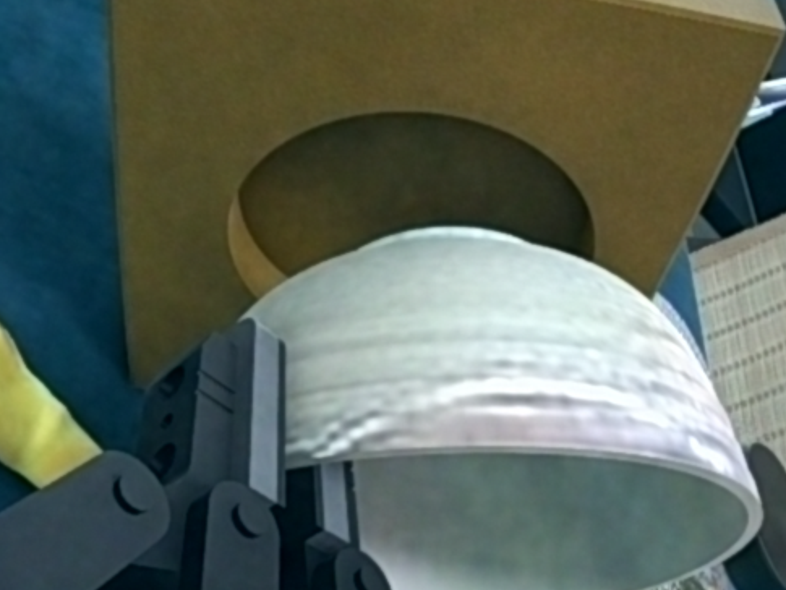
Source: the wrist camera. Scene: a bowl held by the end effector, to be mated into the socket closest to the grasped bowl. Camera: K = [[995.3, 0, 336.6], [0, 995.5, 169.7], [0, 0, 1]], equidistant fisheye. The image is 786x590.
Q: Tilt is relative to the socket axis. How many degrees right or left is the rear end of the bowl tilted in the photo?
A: 3.1° right.

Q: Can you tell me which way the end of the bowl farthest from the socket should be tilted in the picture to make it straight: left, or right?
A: Left

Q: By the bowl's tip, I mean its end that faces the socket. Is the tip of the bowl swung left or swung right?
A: It's swung left.

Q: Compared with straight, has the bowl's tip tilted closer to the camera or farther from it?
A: Closer to the camera.

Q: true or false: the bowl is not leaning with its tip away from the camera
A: true

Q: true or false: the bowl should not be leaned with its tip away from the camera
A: false

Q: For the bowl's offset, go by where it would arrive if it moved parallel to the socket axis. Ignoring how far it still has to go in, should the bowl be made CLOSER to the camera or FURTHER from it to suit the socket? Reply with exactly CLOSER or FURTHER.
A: FURTHER

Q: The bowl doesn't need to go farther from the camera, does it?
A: Yes, it does.

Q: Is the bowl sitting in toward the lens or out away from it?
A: in

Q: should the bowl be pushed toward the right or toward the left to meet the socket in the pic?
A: toward the left
